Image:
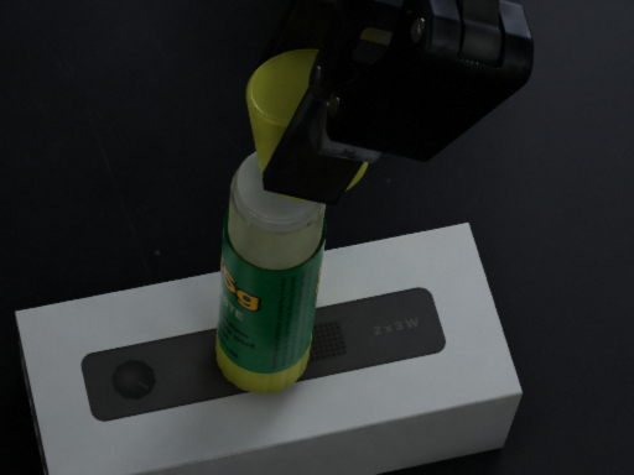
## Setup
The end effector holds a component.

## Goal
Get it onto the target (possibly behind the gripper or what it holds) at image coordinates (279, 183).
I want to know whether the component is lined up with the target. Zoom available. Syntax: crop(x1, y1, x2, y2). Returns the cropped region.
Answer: crop(160, 0, 460, 300)
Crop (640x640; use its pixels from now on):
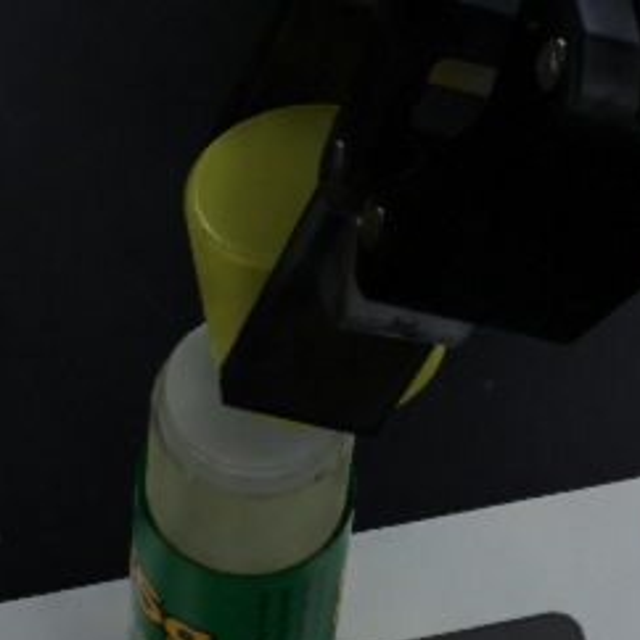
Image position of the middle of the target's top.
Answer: [255, 390]
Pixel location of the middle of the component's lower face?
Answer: [330, 343]
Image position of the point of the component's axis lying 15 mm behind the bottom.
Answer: [315, 261]
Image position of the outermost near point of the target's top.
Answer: [245, 474]
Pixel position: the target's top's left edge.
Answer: [160, 380]
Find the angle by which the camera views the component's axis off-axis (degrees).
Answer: 45
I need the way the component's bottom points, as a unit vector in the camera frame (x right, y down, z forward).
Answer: [0.12, 0.67, 0.73]
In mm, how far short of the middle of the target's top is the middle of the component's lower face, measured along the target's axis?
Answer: 6.5 mm
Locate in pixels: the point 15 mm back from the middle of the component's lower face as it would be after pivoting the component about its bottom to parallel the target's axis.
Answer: [337, 284]
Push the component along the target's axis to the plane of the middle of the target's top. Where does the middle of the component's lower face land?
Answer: [326, 368]
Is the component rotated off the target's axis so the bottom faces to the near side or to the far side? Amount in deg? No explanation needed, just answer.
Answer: 13 degrees to the near side
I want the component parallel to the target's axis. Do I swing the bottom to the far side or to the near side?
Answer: Far side
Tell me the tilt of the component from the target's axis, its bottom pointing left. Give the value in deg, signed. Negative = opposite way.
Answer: -12
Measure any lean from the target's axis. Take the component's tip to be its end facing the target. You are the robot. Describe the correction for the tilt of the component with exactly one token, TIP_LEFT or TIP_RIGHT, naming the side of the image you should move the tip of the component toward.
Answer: TIP_LEFT
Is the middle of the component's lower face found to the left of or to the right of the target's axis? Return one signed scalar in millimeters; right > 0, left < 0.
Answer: 8.9
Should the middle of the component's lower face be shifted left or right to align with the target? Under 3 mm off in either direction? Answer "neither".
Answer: Left
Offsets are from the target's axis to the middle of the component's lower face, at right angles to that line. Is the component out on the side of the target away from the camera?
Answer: Yes
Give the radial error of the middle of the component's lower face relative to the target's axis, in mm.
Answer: 9.9
